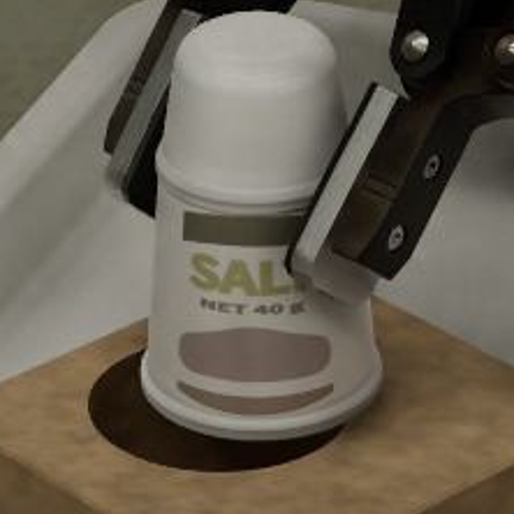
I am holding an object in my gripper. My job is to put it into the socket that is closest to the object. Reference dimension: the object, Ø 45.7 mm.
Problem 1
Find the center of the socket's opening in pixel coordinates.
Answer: (219, 402)
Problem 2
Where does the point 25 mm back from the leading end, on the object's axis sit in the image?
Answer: (259, 263)
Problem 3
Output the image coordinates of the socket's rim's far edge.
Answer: (220, 336)
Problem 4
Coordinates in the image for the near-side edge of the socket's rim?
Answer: (219, 472)
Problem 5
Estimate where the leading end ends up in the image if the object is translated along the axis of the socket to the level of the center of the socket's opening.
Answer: (261, 384)
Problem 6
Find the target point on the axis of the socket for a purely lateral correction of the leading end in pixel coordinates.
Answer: (219, 395)
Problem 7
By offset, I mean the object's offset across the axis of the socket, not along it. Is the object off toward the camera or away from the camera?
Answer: away from the camera
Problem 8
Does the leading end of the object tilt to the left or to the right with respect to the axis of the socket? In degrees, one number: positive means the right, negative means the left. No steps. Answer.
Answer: 1
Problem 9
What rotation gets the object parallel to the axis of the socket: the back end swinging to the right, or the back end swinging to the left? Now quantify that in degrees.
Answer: 1° right
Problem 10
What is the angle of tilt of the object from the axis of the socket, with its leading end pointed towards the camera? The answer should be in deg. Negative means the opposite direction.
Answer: -1
